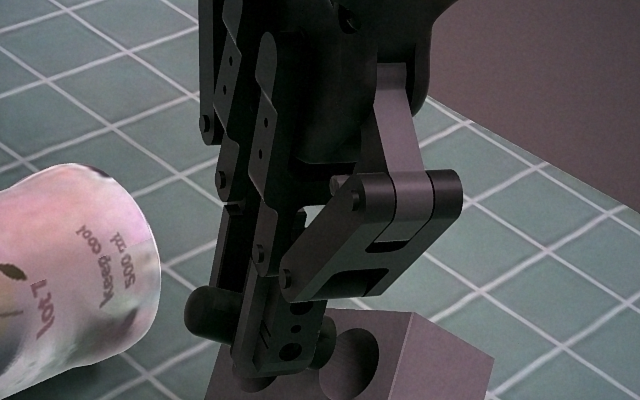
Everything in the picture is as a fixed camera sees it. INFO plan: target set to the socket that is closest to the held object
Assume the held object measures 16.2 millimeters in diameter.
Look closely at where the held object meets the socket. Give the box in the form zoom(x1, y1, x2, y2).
zoom(110, 90, 420, 400)
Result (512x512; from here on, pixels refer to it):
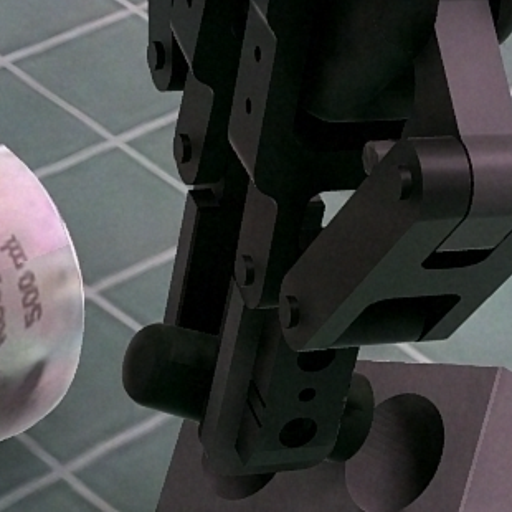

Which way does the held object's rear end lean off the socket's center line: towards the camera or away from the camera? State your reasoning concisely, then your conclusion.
If it were straight, the held object would be seen about 47° from end-on
It's seen about 54° from end-on
Its rear end leans 54 - 47 = 7° away from the camera, so its leading end points towards the camera
So: Away

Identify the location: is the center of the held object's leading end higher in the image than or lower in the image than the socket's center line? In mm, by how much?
1.6 mm higher

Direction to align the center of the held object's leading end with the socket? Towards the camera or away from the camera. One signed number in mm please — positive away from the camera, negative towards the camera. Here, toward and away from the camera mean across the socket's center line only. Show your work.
Leading end at (344, 416), socket at (394, 453)
Gap along the axis ≈ 6.0 mm
Pushed straight in, it lands at (367, 428)
Its miss has a component of 35.7 px away from the camera
Scale that way ≈ 4.03 px/mm
Offset = 35.7 / 4.03 = 8.9 mm
So: -8.9

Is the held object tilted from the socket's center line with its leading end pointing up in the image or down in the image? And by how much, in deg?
10° up
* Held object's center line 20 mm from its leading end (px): (251, 391)
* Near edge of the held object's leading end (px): (369, 430)
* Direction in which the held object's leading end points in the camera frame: [0.78, 0.26, 0.57]
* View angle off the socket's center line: 46°
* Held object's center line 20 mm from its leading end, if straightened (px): (267, 375)
